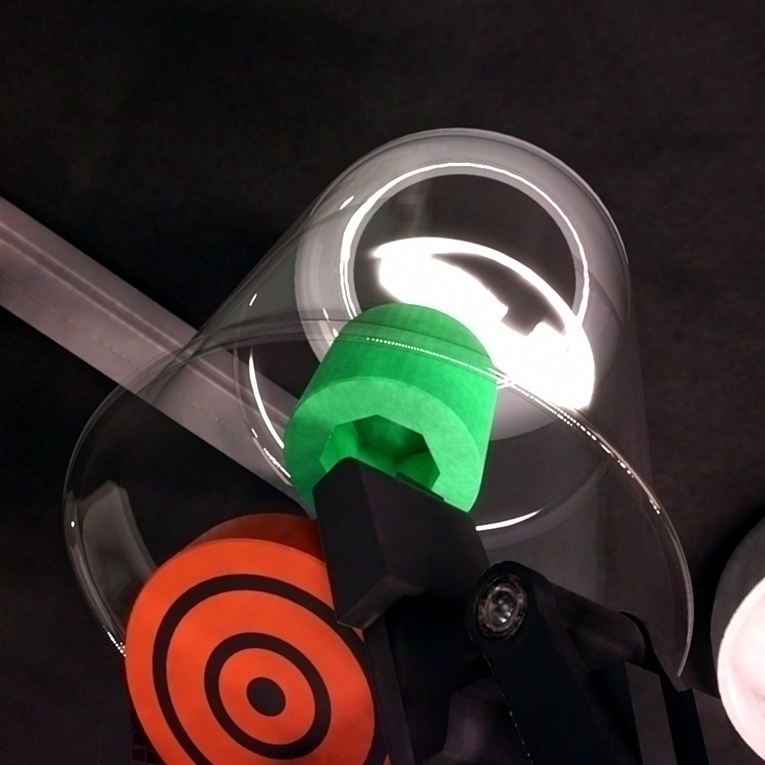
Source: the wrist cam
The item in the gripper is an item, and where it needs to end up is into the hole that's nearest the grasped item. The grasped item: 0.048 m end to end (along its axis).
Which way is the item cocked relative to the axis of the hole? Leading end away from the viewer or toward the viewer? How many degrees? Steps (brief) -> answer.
Leading end at [396, 531]
30 mm back along its center line: [327, 619]
If it were straight, that would be at [352, 676]
The difference has a component of 36.4 px toward the viewer
At about 4.87 px/mm, that's 36.4 / 4.87 = 7.5 mm
Its tail end leans asin(7.5 / 30) = 14° that way, so its leading end points away from the viewer
Answer: Away, 14°

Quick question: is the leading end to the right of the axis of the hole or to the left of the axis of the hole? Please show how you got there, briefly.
Leading end at [396, 531], hole at [379, 466]
Gap along the axis ≈ 12.8 mm
Pushed straight in, it lands at [410, 484]
Its miss has a component of 35.7 px to the right
Scale that way ≈ 5.55 px/mm
Offset = 35.7 / 5.55 = 6.4 mm
Answer: Right

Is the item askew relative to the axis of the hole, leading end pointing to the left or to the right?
Right

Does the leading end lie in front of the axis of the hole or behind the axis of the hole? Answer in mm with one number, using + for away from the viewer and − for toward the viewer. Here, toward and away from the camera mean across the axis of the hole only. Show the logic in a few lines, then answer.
Leading end at [396, 531], hole at [379, 466]
Gap along the axis ≈ 12.8 mm
Pushed straight in, it lands at [410, 484]
Its miss has a component of 7.4 px away from the viewer
Scale that way ≈ 4.32 px/mm
Offset = 7.4 / 4.32 = 1.7 mm
Answer: 1.7
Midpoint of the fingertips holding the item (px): [278, 630]
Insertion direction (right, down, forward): [0.21, -0.51, 0.84]
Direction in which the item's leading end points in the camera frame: [0.32, -0.22, 0.92]
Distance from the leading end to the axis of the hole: 6.7 mm
